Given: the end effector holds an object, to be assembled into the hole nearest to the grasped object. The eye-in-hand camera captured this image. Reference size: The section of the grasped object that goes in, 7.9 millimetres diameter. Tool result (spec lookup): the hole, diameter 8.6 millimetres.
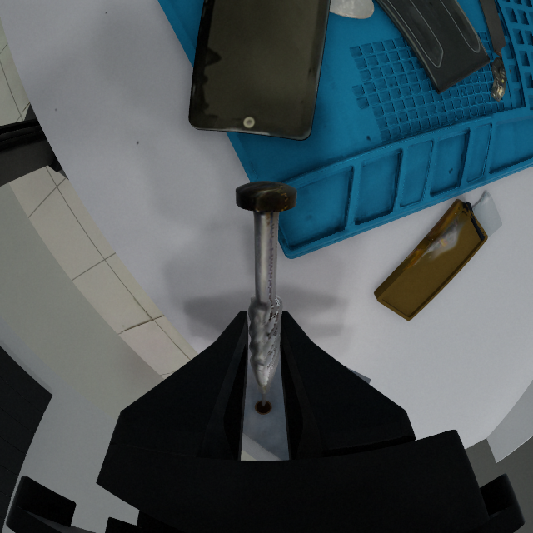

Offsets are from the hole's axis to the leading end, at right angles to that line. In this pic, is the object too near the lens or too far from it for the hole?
Too far

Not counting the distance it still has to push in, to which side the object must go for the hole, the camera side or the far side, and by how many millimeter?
To the camera side, 1.8 mm.

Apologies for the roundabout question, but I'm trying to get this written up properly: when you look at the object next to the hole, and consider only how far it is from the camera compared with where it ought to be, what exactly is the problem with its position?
It's too far from the camera
